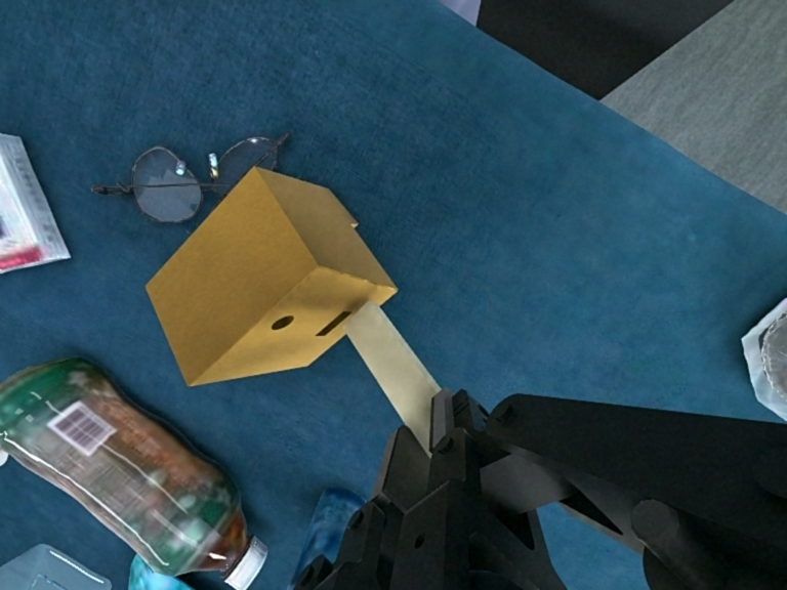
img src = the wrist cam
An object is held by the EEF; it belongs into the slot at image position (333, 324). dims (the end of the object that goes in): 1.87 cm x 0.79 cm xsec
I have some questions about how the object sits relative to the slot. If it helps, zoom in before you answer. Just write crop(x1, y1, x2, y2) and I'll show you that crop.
crop(260, 240, 500, 480)
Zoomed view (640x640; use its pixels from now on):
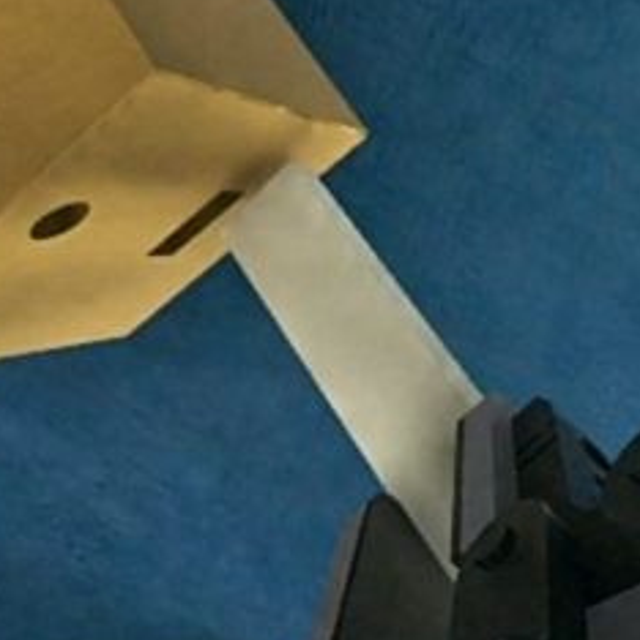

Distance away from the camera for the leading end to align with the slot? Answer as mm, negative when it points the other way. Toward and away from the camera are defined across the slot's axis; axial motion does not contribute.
6.4

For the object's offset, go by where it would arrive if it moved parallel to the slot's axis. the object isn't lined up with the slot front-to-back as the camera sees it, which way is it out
forward, toward the camera

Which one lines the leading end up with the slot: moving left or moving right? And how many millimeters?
13.0 mm left

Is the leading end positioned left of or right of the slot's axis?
right

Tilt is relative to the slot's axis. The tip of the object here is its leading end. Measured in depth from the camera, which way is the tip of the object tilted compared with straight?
Away from the camera

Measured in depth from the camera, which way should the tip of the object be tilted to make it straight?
Toward the camera

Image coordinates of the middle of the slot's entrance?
[196, 224]

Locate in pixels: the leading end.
[265, 200]

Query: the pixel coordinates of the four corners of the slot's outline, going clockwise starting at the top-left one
[144, 256], [222, 190], [247, 192], [173, 255]

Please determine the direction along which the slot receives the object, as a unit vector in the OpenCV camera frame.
[-0.55, -0.78, 0.30]

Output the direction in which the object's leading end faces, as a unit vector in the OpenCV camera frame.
[-0.55, -0.70, 0.45]

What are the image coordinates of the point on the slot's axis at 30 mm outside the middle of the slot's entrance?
[280, 359]

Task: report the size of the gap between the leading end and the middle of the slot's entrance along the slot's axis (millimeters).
5.4

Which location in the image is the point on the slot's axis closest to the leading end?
[211, 247]

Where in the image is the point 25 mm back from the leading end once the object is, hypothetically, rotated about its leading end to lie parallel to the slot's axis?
[340, 314]

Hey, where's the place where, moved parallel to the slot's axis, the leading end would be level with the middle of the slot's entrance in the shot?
[250, 177]
